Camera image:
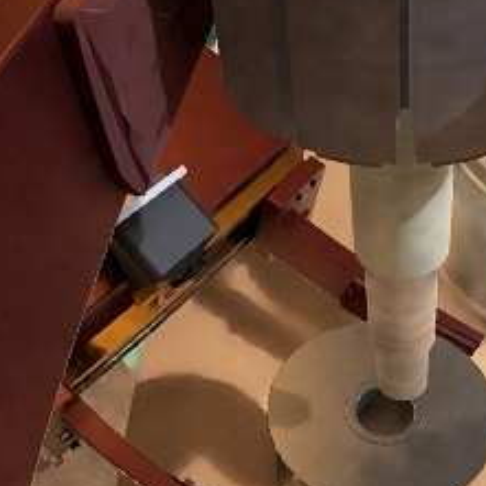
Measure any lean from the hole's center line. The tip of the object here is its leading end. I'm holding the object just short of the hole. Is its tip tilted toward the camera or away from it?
Toward the camera.

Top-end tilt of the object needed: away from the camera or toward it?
The top end needs tilting 5° toward the camera.

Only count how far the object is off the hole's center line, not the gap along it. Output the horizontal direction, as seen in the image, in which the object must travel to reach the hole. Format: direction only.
left

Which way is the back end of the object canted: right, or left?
It's canted left.

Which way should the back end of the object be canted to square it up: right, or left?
It should be canted right.

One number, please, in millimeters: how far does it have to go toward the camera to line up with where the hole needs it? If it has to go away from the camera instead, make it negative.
-1.7 mm

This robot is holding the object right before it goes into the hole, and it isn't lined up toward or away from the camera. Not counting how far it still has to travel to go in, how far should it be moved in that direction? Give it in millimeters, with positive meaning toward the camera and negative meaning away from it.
-1.7 mm
